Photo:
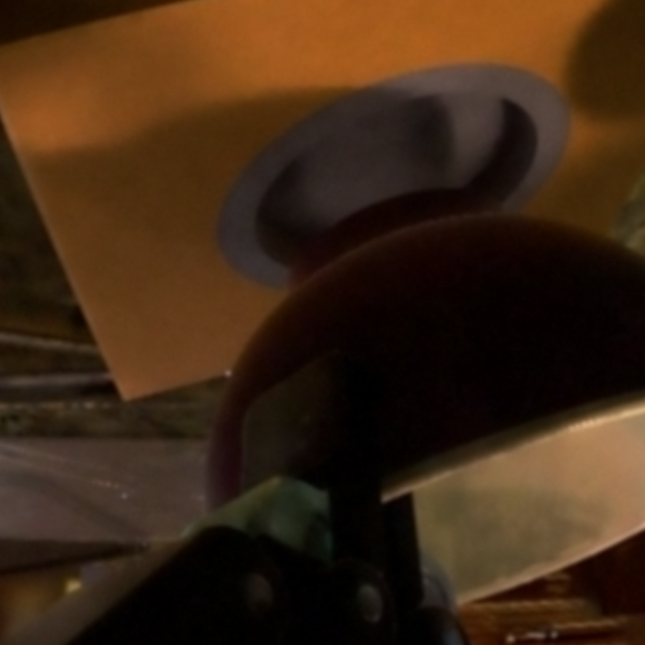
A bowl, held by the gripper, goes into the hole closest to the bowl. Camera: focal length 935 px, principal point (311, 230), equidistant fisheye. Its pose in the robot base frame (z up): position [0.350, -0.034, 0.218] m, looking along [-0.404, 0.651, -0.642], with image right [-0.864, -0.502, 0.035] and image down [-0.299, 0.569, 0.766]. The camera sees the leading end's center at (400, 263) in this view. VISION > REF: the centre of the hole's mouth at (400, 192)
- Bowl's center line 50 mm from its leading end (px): (477, 471)
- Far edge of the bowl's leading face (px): (422, 312)
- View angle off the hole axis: 61°
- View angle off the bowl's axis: 60°
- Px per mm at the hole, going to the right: 4.3
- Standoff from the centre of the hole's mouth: 18.7 mm
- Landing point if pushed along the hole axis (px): (372, 194)

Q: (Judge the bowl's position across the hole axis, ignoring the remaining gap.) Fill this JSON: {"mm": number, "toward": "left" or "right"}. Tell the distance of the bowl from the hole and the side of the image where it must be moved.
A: {"mm": 6.1, "toward": "right"}

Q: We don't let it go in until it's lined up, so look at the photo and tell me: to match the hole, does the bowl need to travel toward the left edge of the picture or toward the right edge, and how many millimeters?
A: Toward the right edge, 6.1 mm

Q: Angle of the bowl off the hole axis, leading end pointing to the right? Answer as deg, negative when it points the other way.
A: 1

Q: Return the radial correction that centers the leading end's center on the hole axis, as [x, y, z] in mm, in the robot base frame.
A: [-6.9, -1.6, -2.2]

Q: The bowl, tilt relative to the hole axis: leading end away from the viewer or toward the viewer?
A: Away

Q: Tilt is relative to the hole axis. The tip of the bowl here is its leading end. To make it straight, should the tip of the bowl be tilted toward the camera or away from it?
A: The tip should be tilted 4° toward the camera.

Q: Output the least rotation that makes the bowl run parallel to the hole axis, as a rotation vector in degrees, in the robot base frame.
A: [-2, -4, -1]

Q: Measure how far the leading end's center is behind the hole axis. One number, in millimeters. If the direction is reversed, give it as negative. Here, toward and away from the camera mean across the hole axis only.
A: -4.2
